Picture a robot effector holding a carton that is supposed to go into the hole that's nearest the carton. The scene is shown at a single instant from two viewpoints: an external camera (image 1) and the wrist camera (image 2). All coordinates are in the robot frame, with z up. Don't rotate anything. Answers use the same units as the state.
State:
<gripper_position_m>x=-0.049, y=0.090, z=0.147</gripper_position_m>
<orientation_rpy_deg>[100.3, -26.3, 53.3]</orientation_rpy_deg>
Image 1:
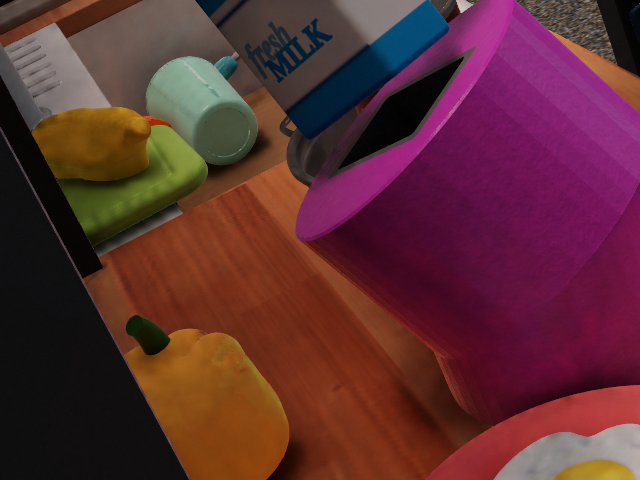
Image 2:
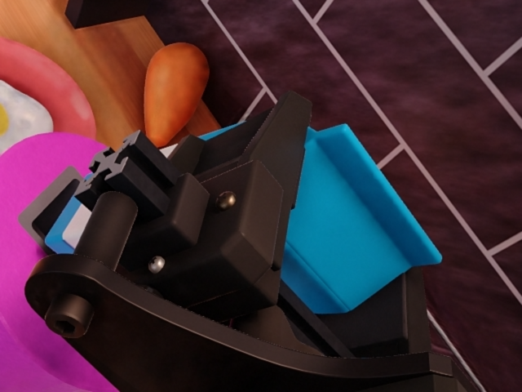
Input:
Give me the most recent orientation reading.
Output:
[100.3, -26.3, 53.3]
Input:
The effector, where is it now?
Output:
x=-0.049, y=0.090, z=0.147
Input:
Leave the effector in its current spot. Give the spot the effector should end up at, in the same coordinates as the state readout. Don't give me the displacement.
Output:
x=-0.049, y=0.090, z=0.147
